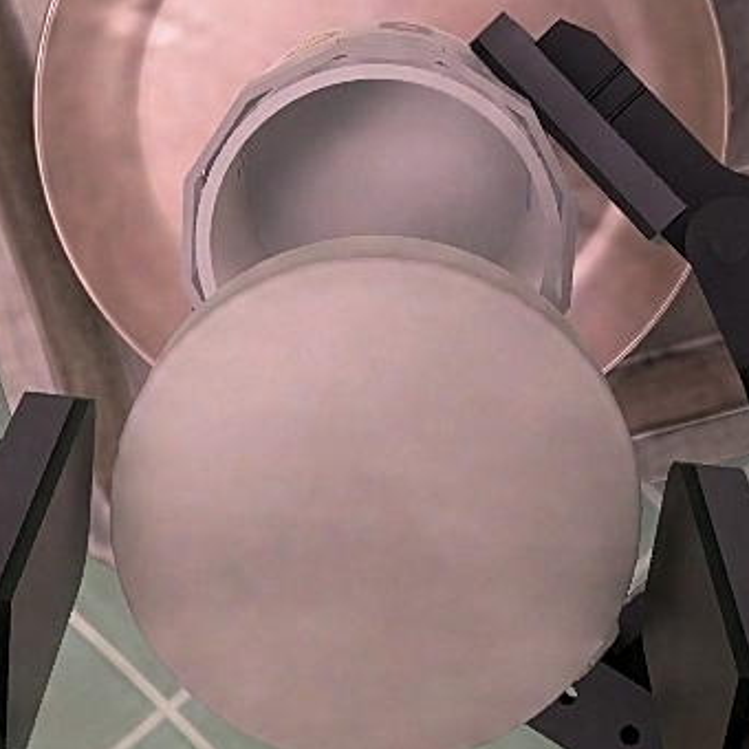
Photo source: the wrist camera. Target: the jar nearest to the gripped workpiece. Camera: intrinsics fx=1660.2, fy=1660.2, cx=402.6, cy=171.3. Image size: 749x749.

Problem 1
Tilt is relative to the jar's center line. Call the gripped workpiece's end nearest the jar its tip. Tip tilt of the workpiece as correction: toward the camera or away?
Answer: As correction, the tip should be tilted 3° toward the camera.

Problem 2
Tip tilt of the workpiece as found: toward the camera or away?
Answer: As found, the tip is tilted 3° away from the camera.

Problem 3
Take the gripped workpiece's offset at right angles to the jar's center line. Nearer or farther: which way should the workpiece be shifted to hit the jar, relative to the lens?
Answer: Nearer

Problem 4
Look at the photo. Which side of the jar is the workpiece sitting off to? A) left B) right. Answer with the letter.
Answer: B
